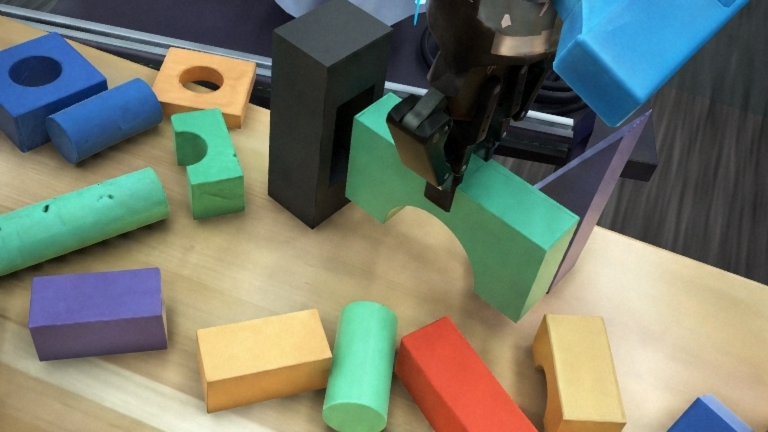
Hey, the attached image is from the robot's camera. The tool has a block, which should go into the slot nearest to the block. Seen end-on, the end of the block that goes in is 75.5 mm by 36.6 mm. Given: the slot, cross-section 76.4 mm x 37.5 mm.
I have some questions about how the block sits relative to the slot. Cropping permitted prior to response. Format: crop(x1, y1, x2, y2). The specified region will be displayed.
crop(230, 0, 590, 360)
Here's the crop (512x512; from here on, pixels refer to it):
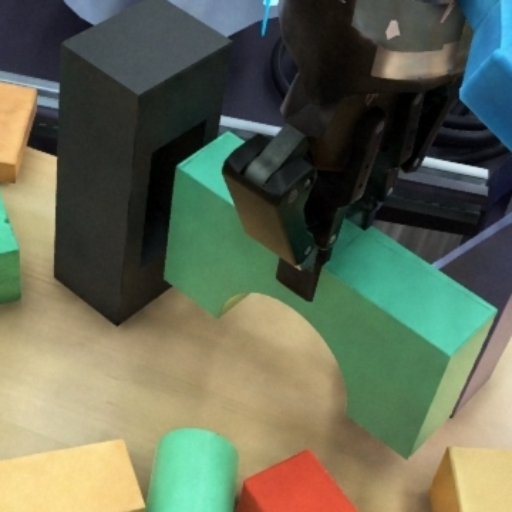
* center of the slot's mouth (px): (172, 196)
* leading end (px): (194, 206)
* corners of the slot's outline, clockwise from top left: (152, 152), (206, 118), (189, 234), (139, 269)
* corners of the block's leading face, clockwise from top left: (174, 164), (228, 129), (211, 243), (162, 278)
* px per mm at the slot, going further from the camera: 0.9
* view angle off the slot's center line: 63°
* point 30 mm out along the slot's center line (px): (218, 229)
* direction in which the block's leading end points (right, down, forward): [-0.74, -0.55, 0.38]
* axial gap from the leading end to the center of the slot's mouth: 12 mm
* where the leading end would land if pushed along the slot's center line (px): (175, 193)

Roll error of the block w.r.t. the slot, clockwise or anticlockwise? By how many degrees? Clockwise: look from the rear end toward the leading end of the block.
1° anticlockwise
